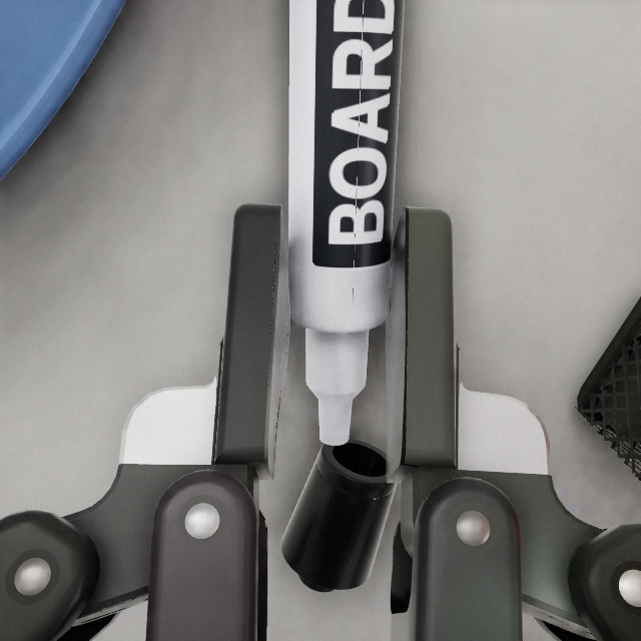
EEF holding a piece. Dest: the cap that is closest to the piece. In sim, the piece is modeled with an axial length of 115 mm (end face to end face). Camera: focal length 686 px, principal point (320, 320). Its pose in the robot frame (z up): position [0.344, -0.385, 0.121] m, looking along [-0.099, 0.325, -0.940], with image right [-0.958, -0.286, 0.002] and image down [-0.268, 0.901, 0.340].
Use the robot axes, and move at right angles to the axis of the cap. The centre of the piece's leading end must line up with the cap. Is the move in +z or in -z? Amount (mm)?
-z, 3 mm

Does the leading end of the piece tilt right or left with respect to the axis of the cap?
right

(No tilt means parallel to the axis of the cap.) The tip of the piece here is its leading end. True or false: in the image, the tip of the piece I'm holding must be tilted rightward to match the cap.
False

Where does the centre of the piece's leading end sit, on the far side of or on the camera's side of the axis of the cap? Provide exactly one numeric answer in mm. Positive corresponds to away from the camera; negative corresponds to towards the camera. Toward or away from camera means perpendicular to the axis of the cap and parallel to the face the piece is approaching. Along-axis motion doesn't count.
-4

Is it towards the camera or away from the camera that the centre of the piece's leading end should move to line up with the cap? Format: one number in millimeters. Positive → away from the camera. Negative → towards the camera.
4

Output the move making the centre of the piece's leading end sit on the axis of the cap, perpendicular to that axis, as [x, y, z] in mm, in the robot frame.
[-6.3, 0.0, -2.7]

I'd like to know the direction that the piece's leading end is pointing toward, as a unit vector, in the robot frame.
[-0.27, 0.96, 0.01]

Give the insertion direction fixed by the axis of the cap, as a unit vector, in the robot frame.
[0.00, 1.00, 0.01]
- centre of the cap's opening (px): (360, 459)
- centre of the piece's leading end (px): (334, 443)
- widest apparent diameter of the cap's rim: 60 px
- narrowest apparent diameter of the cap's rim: 28 px
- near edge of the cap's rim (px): (356, 473)
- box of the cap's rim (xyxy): [332, 442, 388, 477]
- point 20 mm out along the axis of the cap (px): (395, 364)
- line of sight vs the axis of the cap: 62°
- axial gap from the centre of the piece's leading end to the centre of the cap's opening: 3 mm
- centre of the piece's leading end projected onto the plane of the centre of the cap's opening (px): (328, 458)
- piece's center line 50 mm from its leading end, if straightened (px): (426, 173)
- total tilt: 15°
